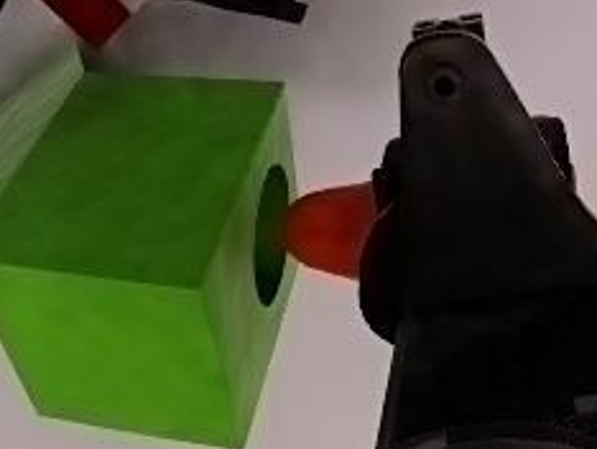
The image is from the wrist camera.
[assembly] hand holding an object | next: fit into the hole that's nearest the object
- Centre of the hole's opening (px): (272, 235)
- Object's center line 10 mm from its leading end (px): (327, 230)
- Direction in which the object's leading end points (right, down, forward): [-0.99, -0.06, 0.12]
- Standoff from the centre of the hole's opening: 4.4 mm
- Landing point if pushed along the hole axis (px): (259, 225)

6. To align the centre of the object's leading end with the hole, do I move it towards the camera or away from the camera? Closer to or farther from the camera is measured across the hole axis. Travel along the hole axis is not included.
Away
